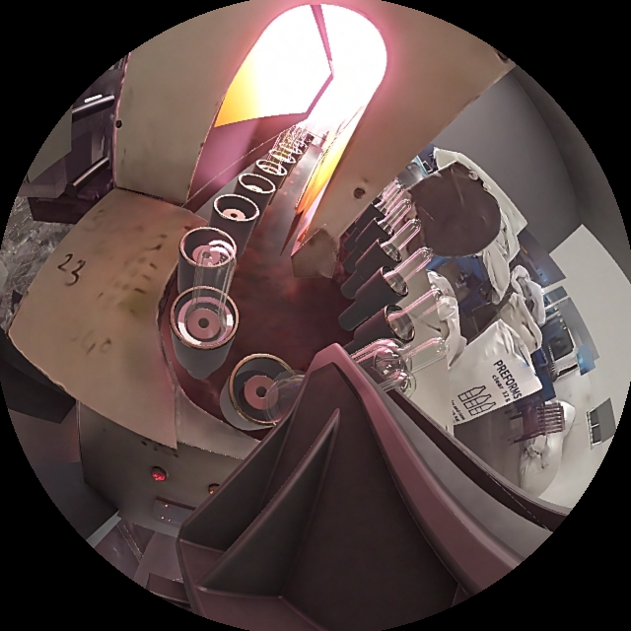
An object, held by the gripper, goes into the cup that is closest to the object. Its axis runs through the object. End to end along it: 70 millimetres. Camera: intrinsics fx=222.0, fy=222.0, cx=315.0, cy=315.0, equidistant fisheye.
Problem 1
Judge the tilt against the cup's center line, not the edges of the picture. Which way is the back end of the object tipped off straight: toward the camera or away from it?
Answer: The back end is tipped away from the camera.

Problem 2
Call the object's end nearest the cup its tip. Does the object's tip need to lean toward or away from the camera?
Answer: It needs to lean away from the camera.

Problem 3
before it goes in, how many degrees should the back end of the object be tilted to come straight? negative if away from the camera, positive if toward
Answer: +9°

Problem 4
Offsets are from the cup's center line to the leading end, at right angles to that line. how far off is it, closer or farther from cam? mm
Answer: farther, 2 mm

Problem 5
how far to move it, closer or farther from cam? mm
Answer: closer, 2 mm

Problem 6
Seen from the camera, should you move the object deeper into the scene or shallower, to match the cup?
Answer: Shallower

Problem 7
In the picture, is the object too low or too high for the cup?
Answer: It's too low in the picture.

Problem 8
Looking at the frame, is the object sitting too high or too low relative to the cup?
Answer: Too low
